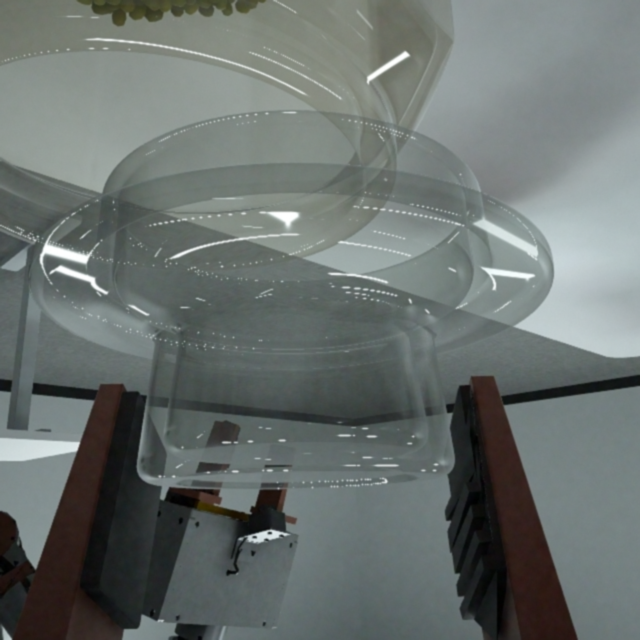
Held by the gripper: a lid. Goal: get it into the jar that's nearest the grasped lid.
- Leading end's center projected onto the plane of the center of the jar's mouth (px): (293, 198)
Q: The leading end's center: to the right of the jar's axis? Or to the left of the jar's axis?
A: Right
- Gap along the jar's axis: 4.8 mm
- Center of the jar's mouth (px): (163, 191)
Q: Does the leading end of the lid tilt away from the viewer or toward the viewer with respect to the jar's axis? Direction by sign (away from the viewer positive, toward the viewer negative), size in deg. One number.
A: 1.1
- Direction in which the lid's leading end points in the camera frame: [-0.02, -0.95, 0.30]
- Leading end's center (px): (293, 218)
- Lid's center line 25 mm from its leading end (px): (295, 331)
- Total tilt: 1.1°
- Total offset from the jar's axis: 27.3 mm
